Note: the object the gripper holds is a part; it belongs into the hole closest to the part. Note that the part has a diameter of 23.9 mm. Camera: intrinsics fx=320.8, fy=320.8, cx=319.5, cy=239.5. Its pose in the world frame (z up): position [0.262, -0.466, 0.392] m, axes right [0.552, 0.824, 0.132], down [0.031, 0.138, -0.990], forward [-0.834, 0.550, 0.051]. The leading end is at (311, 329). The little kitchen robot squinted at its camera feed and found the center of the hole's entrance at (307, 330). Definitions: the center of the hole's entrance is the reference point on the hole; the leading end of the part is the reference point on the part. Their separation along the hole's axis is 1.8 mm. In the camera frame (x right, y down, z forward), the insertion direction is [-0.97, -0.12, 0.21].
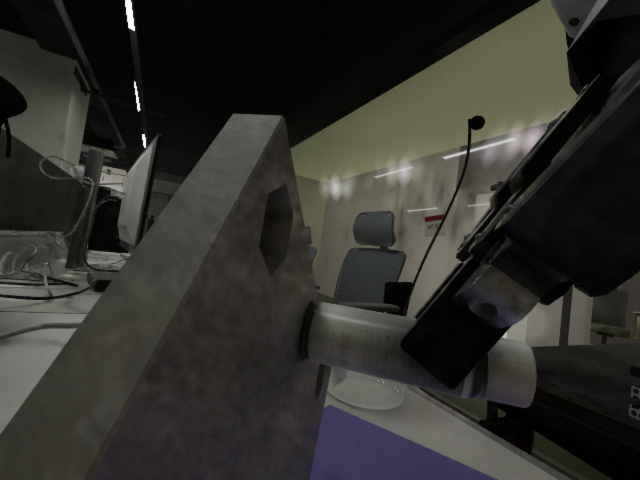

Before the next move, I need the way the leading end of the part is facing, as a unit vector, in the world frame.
[-0.79, -0.62, 0.00]

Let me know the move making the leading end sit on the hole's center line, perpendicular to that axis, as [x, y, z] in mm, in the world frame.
[0.1, -0.1, -0.6]

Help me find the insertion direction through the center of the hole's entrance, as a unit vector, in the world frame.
[-0.71, -0.70, 0.00]

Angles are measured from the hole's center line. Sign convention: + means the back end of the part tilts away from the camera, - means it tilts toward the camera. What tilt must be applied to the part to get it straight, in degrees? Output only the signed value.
+6

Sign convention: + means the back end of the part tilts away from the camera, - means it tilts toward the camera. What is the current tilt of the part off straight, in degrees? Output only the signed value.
-6

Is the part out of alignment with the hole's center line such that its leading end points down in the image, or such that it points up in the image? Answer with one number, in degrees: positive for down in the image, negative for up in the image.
-1

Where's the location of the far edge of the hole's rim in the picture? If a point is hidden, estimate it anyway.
(312, 331)

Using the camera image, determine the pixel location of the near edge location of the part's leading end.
(302, 328)

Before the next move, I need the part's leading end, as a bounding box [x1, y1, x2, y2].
[300, 301, 321, 358]

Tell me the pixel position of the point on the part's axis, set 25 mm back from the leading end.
(371, 342)

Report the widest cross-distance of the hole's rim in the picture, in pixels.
63

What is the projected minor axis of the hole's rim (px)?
12

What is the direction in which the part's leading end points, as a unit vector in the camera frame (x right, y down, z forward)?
[-0.94, -0.11, 0.32]

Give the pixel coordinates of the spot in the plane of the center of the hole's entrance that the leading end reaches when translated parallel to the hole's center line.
(307, 329)

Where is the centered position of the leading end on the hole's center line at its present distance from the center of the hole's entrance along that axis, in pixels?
(311, 331)
